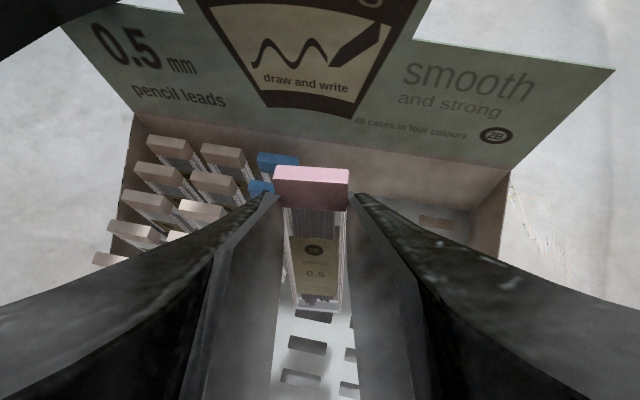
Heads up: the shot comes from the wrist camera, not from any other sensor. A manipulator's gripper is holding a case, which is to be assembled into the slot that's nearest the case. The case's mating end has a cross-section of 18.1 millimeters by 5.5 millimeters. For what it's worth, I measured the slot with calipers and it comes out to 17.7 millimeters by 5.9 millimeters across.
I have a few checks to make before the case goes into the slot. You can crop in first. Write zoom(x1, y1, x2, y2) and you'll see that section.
zoom(230, 190, 390, 350)
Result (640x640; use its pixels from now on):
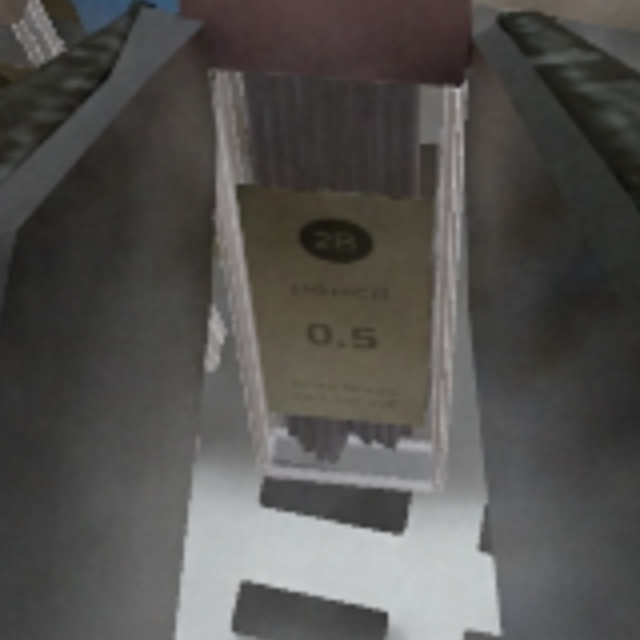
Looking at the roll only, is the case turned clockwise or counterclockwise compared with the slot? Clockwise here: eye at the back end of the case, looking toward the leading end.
Counterclockwise
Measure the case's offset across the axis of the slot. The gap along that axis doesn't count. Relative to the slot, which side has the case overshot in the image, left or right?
Right
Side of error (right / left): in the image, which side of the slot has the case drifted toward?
Right
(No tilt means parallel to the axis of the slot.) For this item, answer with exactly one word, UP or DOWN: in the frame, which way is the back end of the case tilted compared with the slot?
UP
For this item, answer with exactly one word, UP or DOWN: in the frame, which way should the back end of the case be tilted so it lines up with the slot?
DOWN
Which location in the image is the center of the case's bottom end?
(353, 461)
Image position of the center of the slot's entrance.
(335, 496)
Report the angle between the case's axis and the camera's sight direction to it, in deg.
25
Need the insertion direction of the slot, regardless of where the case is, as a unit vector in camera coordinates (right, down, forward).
[0.04, 0.40, 0.92]
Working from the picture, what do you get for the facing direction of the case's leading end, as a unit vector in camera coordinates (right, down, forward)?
[0.02, 0.65, 0.76]
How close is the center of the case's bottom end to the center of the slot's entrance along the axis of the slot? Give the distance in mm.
Can't tell exactly when looking along the axis: roughly 29 to 48 mm. A look from the side would settle it.
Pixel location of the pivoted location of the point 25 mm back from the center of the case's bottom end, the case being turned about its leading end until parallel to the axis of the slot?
(340, 420)
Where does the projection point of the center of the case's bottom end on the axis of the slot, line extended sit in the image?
(318, 458)
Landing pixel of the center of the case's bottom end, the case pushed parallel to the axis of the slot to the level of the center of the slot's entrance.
(364, 498)
